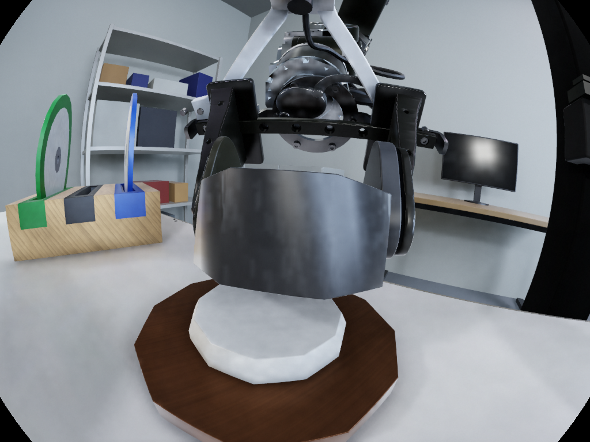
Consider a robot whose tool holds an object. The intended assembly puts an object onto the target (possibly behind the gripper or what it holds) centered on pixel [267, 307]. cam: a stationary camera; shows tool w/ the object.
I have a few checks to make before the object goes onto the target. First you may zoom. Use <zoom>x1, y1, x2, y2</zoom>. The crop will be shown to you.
<zoom>100, 110, 420, 430</zoom>
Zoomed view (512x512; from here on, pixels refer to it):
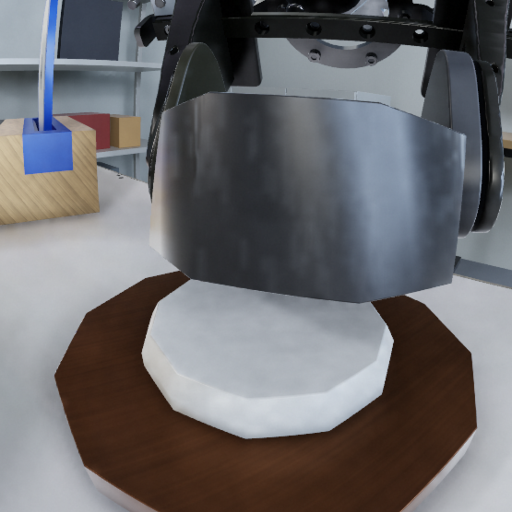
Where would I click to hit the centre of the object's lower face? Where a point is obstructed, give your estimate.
(300, 258)
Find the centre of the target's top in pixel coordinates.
(268, 316)
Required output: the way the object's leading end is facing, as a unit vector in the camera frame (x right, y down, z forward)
[-0.10, 0.99, -0.03]
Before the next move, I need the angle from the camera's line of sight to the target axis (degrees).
57
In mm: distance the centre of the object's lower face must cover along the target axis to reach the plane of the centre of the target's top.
7.6 mm
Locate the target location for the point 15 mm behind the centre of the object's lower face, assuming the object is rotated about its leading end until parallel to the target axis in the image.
(305, 191)
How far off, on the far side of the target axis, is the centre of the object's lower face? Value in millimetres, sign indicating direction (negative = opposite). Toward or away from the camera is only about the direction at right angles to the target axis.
+12.3
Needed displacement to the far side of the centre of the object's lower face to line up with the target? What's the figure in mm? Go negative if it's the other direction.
-12.3
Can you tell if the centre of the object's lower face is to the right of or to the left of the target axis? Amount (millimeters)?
6.2 mm right
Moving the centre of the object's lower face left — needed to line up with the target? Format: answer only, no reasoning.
yes
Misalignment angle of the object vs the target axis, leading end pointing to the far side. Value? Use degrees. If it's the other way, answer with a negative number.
-13
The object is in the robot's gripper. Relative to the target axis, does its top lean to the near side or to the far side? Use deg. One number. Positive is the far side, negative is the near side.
+13
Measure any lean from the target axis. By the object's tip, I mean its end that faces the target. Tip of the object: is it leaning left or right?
Left.
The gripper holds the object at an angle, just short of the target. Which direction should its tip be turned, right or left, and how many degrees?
Right, 3 degrees
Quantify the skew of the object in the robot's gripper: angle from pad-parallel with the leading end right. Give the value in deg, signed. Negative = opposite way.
-1
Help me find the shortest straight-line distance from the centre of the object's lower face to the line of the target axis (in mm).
13.8
